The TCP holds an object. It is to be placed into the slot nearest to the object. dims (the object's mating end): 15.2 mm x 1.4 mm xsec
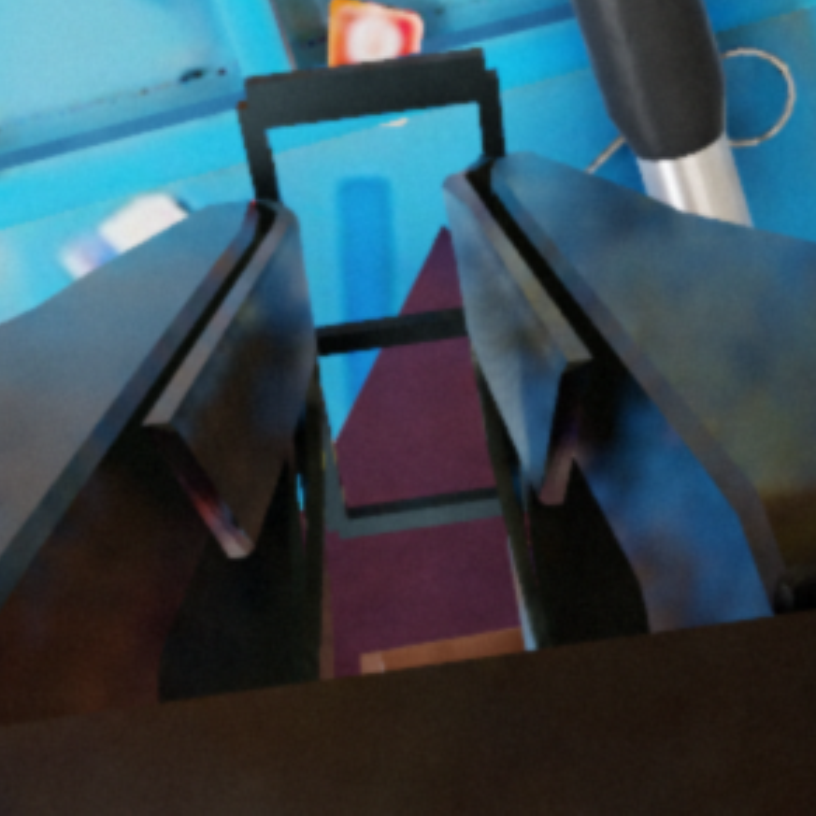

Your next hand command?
Move the object 0.27 cm right and 0.37 cm away from the camera. Then guide it straight in.

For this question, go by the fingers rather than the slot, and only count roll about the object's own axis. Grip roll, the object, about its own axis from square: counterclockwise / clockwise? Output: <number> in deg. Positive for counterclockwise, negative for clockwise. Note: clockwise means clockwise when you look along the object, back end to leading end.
-1
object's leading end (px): (435, 519)
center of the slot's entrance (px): (495, 645)
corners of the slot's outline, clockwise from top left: (380, 653), (606, 614), (611, 636), (381, 676)
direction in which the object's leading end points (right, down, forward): [0.10, 0.93, 0.37]
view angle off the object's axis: 55°
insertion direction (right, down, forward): [0.11, 0.92, 0.37]
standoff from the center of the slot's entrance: 1.40 cm
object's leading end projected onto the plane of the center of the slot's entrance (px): (463, 686)
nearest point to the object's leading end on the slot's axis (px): (469, 480)
